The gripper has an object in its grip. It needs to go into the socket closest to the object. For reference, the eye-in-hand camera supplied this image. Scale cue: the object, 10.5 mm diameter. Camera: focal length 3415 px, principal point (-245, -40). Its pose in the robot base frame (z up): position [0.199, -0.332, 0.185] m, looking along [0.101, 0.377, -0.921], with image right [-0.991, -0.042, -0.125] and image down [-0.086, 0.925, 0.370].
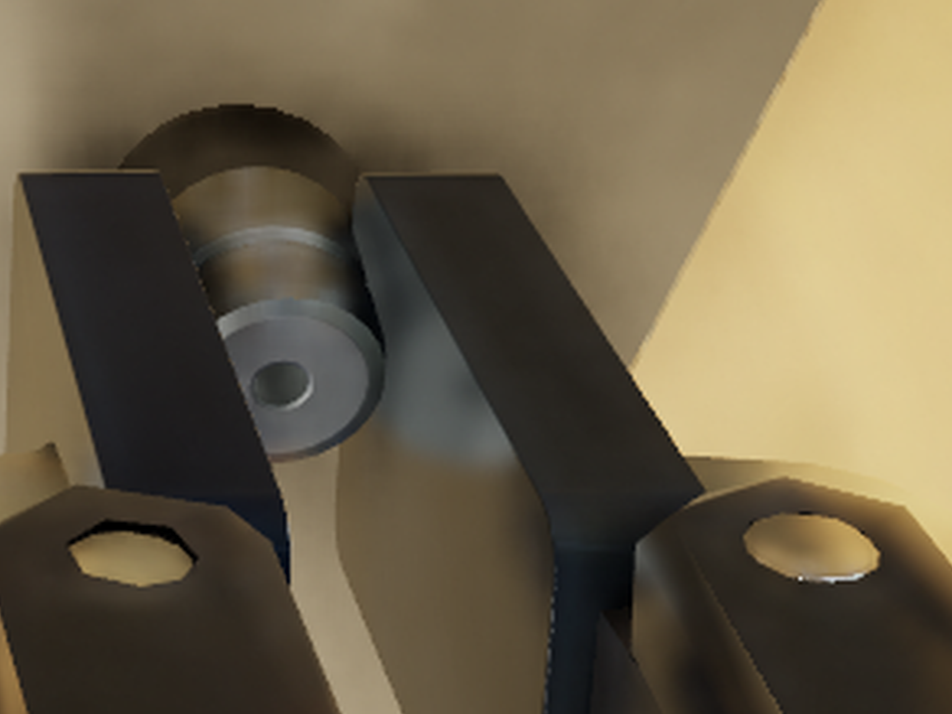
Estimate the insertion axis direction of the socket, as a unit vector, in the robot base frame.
[0.00, 0.00, -1.00]
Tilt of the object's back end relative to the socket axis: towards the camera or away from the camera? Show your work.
If it were straight, the object would be seen about 26° from end-on
It's seen about 37° from end-on
Its back end leans 37 - 26 = 11° away from the camera, so its leading end points towards the camera
=> away
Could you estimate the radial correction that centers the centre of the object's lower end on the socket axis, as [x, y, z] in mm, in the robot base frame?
[0.5, 0.3, 0.0]
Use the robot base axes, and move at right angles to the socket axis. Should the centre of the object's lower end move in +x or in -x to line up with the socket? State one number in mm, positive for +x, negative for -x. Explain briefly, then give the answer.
Move right ≈ -0.5 mm, along [-0.99, -0.11, 0.00]
Move away from the camera ≈ 0.3 mm, along [-0.11, 0.99, 0.00]
x: -0.5 × -0.99 + 0.3 × -0.11 = 0.5 mm
=> +0.5
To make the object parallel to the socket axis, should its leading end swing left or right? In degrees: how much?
right, 8°
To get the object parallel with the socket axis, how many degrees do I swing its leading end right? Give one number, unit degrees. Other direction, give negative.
+8
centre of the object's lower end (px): (248, 249)
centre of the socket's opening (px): (238, 228)
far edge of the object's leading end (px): (247, 332)
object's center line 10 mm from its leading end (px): (278, 373)
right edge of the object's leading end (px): (353, 240)
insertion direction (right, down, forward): [0.13, -0.37, 0.92]
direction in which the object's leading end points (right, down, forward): [-0.02, -0.52, 0.85]
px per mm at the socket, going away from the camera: 17.6
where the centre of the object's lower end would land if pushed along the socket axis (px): (248, 224)
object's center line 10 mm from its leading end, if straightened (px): (250, 343)
